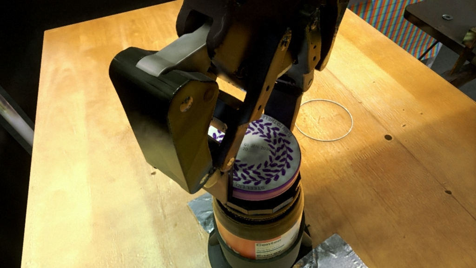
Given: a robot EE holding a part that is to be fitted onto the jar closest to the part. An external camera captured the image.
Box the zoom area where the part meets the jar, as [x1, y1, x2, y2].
[170, 68, 370, 268]
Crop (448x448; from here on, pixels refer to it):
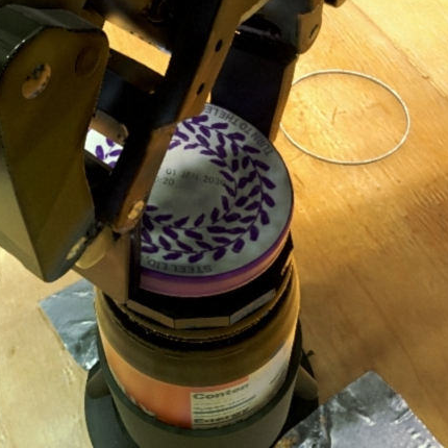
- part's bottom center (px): (179, 194)
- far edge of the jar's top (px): (190, 156)
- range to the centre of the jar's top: 21.0 cm
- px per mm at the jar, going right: 3.3
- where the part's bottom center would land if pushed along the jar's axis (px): (180, 224)
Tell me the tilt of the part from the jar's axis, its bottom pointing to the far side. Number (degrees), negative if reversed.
+2
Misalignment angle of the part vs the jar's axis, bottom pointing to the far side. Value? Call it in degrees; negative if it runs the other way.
+2
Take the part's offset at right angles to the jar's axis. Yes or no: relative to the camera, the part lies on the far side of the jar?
Yes
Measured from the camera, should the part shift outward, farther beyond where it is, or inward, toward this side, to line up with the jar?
Inward
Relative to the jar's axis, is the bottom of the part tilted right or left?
left
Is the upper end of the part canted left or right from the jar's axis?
right
